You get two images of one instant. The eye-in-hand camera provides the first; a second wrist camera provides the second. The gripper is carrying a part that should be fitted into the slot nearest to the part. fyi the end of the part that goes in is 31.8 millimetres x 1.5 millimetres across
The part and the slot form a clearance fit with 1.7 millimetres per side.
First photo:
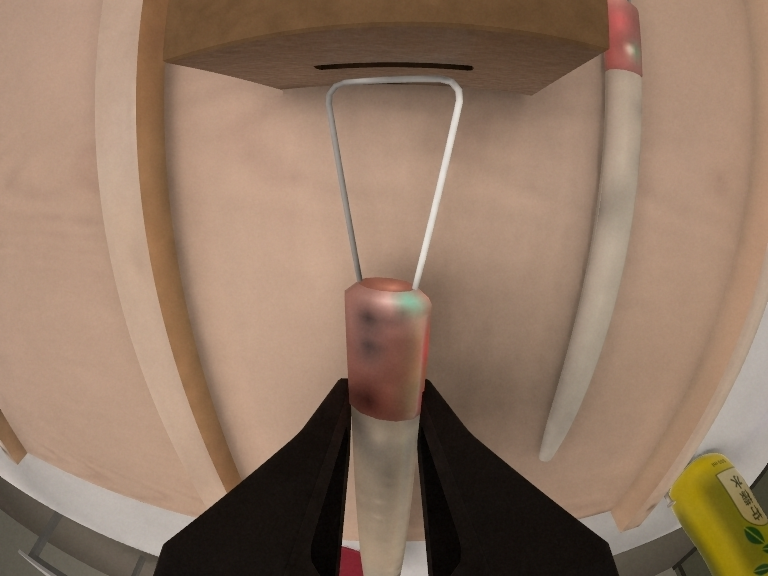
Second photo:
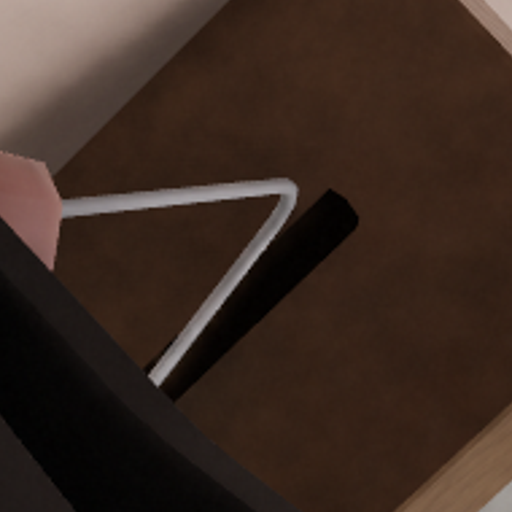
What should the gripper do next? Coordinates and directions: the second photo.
Roll the part 8° clockwise, as seen from its tail end. Then slide it straight in.
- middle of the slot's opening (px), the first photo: [391, 64]
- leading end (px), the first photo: [390, 76]
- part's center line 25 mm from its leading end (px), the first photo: [389, 184]
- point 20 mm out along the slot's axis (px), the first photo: [388, 152]
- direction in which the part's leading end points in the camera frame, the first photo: [0.01, -0.92, -0.39]
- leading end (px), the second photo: [212, 309]
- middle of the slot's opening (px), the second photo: [225, 321]
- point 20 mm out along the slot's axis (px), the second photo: [148, 310]
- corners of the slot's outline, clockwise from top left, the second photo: [90, 418], [333, 184], [365, 220], [119, 455]
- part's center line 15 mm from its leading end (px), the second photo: [151, 302]
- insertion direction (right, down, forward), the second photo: [0.34, 0.12, 0.93]
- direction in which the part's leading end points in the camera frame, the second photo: [0.36, 0.11, 0.93]
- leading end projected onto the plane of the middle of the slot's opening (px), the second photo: [220, 310]
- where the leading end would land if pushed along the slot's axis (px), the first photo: [391, 66]
